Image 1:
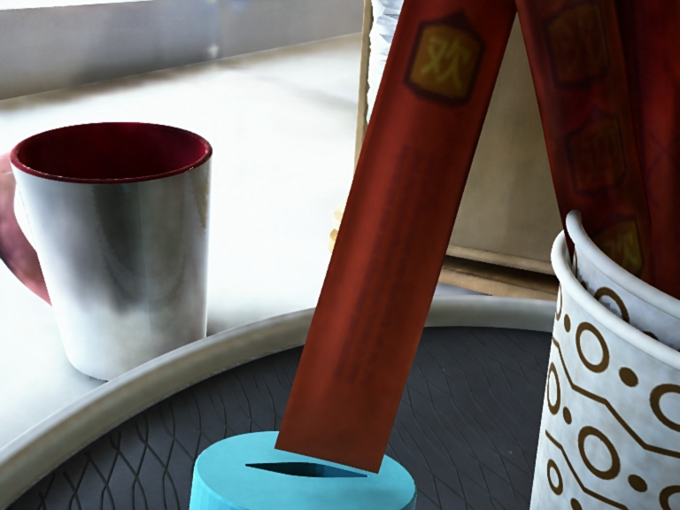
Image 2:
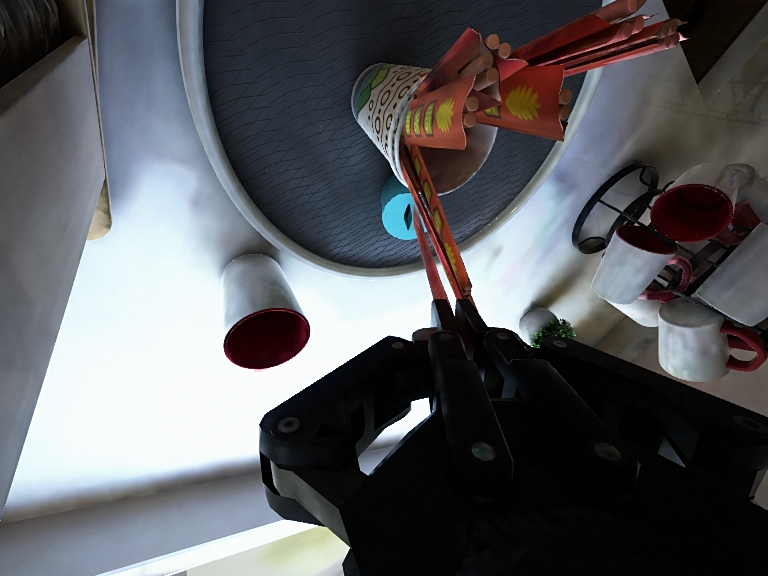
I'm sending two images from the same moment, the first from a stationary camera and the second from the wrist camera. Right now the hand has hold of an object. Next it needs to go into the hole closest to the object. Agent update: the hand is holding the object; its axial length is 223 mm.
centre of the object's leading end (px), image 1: x=326, y=461
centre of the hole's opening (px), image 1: x=307, y=469
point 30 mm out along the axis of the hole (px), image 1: x=322, y=348
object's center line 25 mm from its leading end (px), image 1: x=356, y=360
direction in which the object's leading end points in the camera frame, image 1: [-0.28, 0.96, 0.04]
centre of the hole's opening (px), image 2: x=407, y=217
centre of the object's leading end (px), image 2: x=413, y=215
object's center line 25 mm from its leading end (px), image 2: x=415, y=223
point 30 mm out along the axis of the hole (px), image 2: x=409, y=230
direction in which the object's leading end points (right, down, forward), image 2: [-0.01, -0.48, 0.88]
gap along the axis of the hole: 4.6 mm
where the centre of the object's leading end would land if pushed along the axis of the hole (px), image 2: x=413, y=213
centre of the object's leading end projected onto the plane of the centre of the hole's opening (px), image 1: x=324, y=479

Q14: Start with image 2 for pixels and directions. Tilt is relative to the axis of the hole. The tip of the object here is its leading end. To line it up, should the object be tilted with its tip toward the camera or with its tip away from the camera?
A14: Tilt it 9° with its tip toward the camera.

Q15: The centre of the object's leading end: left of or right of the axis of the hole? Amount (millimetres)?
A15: right, 5.8 mm

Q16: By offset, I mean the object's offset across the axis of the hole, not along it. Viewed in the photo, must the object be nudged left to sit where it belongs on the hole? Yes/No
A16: Yes

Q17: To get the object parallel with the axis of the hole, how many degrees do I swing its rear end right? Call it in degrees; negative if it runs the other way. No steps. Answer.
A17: -2

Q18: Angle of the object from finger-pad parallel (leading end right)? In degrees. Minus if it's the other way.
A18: 0

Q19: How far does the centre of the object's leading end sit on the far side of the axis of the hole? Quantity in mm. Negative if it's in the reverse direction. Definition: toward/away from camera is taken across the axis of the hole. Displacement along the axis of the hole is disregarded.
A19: -3.0
